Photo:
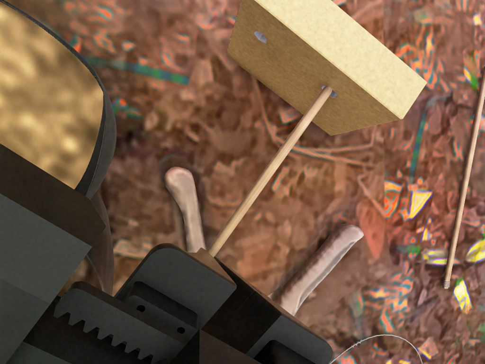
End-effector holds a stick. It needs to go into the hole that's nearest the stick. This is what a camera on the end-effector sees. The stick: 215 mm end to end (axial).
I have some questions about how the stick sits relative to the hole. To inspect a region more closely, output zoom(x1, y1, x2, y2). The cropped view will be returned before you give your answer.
zoom(260, 50, 360, 150)
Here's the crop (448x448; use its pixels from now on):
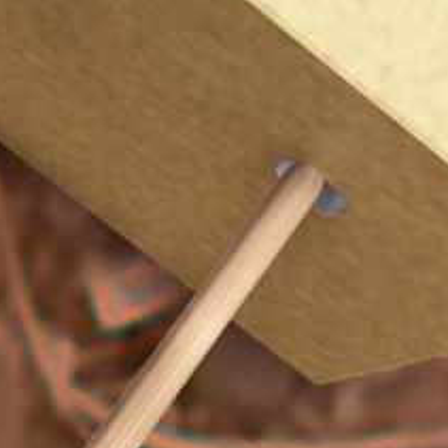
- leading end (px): (308, 173)
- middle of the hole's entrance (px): (310, 187)
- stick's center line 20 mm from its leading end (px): (217, 299)
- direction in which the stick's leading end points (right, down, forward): [0.58, -0.81, 0.06]
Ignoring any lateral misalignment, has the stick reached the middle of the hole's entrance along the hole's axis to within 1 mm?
yes
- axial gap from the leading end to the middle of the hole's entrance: 0 mm
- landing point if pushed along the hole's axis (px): (309, 171)
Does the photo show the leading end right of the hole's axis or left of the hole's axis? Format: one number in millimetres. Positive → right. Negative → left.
-1
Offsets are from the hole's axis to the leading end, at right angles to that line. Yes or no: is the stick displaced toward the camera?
Yes
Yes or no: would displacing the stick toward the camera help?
No
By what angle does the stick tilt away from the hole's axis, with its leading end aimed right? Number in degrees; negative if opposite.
+1
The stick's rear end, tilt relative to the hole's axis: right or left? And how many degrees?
1 degree left
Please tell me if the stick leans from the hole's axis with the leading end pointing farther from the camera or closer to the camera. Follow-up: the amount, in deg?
1 degree farther
